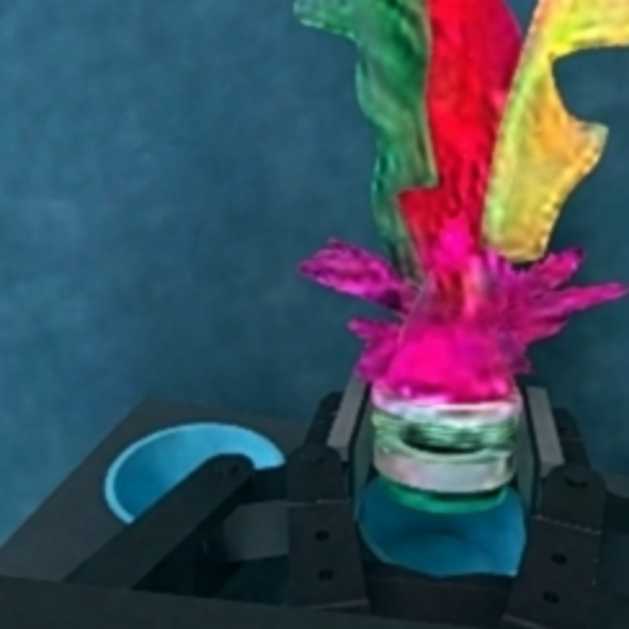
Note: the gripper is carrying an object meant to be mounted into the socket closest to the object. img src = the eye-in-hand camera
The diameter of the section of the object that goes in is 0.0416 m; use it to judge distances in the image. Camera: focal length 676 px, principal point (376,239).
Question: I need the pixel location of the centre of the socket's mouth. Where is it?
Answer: (448,518)
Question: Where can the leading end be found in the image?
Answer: (441,486)
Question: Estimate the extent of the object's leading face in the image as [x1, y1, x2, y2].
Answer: [379, 463, 505, 514]
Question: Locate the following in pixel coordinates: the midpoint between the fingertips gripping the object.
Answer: (445,421)
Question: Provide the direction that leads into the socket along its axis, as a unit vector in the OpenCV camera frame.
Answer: [-0.08, 0.95, 0.30]
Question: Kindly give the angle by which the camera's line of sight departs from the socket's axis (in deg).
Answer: 51 deg
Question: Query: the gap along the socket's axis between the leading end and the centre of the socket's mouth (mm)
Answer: 10.1 mm
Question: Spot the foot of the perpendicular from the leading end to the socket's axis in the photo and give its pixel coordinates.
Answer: (452,487)
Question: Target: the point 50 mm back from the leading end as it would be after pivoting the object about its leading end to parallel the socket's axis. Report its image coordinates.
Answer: (463,321)
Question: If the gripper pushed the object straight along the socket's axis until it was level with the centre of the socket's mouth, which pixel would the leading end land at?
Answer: (438,516)
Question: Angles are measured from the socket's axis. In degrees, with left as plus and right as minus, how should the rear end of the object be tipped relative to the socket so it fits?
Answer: -5°
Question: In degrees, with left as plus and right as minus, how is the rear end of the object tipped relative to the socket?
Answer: +5°
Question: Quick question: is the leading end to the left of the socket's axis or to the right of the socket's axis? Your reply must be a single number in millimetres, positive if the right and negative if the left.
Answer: -2.8
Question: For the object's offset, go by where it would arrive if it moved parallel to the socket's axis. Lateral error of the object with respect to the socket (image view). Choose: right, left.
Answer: Left
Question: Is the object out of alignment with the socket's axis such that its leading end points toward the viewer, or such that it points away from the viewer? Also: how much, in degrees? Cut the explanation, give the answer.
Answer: Toward, 15 deg
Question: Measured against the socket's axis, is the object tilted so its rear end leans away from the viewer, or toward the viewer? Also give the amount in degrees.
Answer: Away, 15 deg
